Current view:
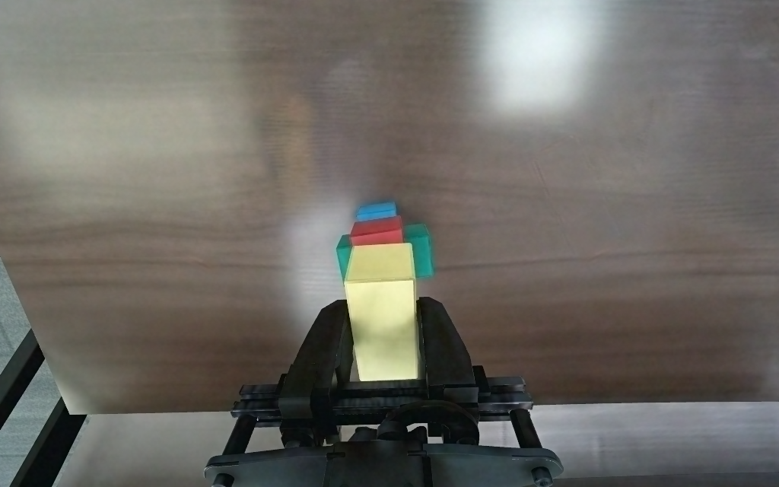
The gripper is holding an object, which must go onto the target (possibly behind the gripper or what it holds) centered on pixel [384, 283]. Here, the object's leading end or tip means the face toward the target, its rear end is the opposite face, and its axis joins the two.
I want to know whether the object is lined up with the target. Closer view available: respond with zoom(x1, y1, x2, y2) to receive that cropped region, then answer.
zoom(260, 190, 440, 370)
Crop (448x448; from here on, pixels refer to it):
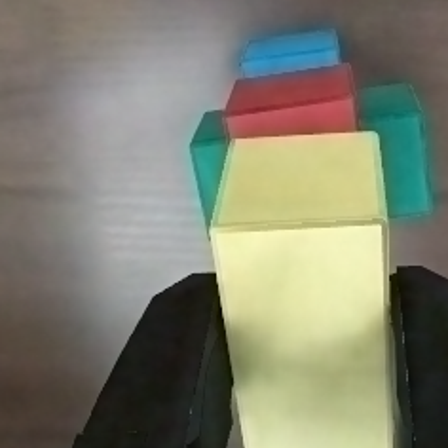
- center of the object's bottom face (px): [313, 261]
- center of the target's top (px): [310, 232]
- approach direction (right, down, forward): [-0.01, -0.32, 0.95]
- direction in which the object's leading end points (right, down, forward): [-0.01, -0.50, 0.87]
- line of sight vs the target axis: 26°
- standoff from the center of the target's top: 13.5 mm
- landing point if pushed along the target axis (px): [313, 232]
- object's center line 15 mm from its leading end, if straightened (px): [312, 299]
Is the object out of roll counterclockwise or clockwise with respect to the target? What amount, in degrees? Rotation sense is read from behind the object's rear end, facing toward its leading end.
clockwise, 5°
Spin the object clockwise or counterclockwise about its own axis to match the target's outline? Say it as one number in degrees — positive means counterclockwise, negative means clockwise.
5
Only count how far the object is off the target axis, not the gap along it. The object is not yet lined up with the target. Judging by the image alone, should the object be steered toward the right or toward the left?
Toward the left
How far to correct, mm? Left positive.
0.7 mm
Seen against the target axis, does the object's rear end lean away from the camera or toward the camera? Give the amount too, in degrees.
away, 11°
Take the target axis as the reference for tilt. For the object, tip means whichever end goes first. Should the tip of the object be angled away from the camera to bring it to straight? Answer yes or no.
yes
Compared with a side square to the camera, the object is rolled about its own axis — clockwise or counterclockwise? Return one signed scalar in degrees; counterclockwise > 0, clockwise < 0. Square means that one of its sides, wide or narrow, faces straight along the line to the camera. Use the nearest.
4
